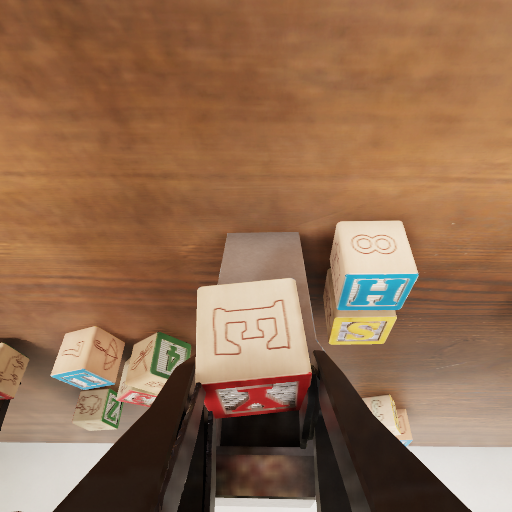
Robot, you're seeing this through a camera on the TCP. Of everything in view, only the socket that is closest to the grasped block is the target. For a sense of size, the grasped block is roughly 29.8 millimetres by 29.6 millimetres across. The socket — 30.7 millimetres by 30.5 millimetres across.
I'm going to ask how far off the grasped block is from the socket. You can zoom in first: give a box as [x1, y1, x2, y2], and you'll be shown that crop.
[120, 280, 340, 500]
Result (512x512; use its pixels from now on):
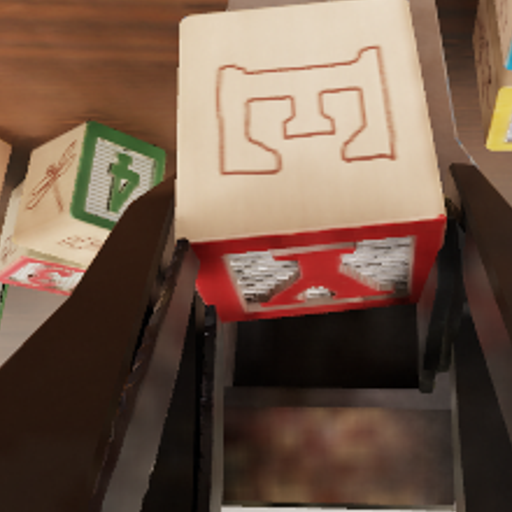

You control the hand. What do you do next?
Twist the grasped block 6° clockwise, as seen from its rear end. Shift the grasped block 6.6 mm toward the viewer. Then guide it straight in.

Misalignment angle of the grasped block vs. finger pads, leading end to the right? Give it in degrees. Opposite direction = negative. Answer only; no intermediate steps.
2

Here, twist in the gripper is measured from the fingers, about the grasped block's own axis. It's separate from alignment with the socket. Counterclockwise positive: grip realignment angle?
-6°

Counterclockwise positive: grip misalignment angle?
+6°

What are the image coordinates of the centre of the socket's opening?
(326, 274)

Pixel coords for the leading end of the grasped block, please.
(315, 205)

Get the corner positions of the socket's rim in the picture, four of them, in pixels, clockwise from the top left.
(232, 175), (424, 175), (436, 389), (214, 386)

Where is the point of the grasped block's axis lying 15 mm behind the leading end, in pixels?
(309, 161)

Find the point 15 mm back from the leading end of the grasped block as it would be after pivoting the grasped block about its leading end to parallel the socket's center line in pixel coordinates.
(309, 161)

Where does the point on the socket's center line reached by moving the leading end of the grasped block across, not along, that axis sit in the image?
(323, 250)

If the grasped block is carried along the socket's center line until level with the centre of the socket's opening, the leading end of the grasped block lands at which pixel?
(319, 231)

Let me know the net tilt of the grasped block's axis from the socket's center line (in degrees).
1
